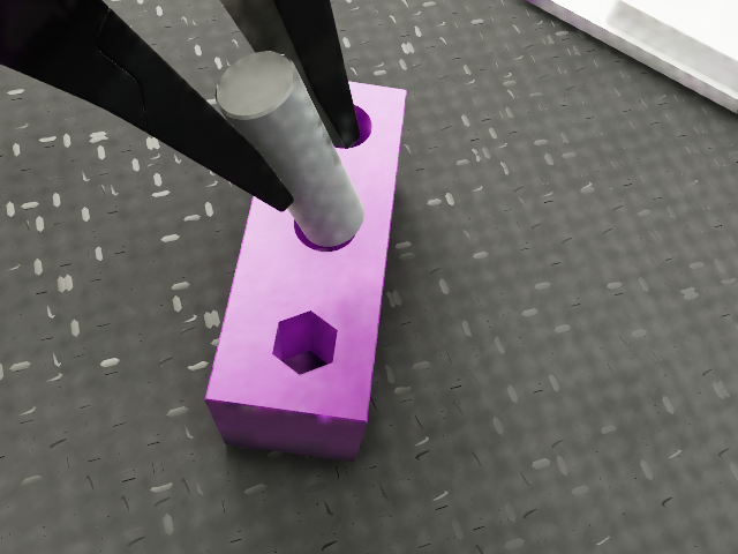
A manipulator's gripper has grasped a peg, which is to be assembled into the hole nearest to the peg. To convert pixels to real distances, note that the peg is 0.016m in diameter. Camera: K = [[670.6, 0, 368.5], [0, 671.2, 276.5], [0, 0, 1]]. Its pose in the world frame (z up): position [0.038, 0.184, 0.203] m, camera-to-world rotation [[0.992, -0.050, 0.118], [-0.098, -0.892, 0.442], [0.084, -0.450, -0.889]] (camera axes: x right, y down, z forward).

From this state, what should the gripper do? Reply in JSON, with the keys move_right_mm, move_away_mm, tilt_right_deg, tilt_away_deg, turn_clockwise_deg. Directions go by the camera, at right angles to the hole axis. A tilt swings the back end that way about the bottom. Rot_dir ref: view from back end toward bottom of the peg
{"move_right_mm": -1.9, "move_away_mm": 9.1, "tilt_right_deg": 19, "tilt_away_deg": 1, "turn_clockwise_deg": 0}
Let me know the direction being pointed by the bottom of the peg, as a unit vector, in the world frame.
[0.33, -0.03, -0.94]
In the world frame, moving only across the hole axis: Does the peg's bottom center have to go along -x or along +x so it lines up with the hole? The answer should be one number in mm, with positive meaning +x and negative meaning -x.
-0.8
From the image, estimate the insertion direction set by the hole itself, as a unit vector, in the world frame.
[0.00, 0.00, -1.00]
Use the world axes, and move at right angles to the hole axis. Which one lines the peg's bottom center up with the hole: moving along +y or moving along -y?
+y
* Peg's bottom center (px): (333, 218)
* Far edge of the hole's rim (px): (327, 197)
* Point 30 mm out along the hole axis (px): (329, 157)
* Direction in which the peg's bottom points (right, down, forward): [0.25, 0.43, 0.87]
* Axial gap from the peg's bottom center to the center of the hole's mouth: 17.6 mm
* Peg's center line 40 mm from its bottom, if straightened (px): (340, 110)
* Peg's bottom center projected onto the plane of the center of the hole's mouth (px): (331, 253)
